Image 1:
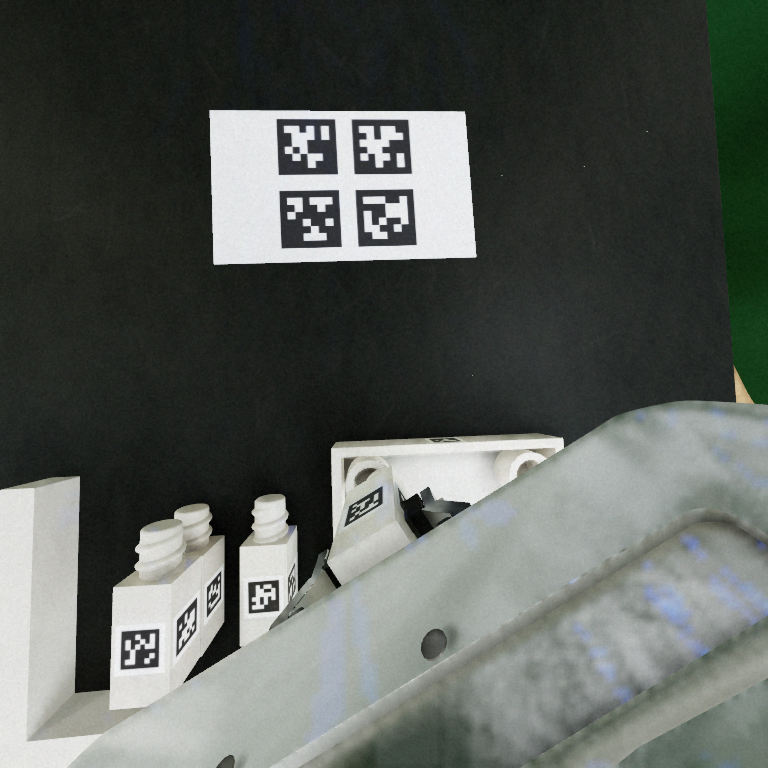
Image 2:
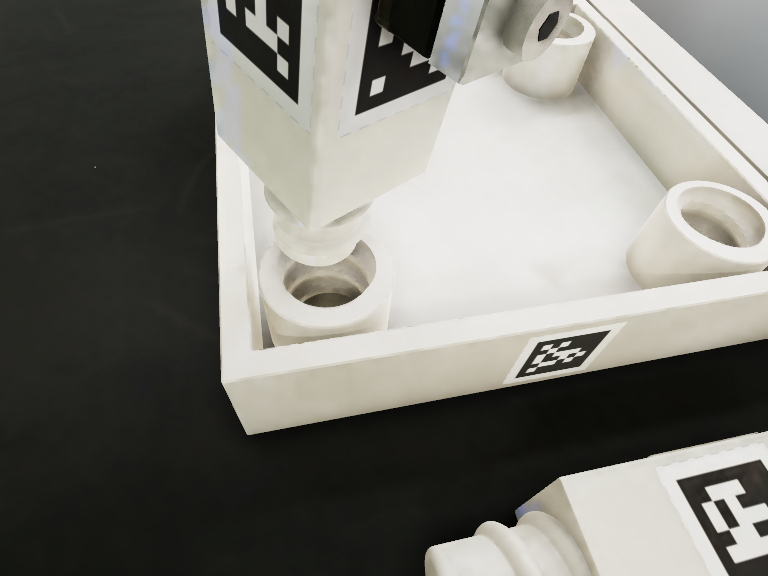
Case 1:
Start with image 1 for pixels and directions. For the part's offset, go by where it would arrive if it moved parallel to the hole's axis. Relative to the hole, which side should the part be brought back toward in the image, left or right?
Left
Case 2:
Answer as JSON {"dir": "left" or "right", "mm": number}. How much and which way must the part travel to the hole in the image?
{"dir": "left", "mm": 7.9}
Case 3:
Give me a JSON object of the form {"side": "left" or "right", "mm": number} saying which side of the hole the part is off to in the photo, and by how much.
{"side": "right", "mm": 7.9}
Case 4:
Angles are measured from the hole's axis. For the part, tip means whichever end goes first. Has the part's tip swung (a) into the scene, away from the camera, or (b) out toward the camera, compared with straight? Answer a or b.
b
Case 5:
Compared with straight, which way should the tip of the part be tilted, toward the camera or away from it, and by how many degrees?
Away from the camera, 5.7°
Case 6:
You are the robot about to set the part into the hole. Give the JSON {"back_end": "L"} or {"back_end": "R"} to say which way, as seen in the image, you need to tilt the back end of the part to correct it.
{"back_end": "R"}
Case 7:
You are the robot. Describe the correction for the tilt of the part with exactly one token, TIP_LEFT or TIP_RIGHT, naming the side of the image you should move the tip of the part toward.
TIP_LEFT
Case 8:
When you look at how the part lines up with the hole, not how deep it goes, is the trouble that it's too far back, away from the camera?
No
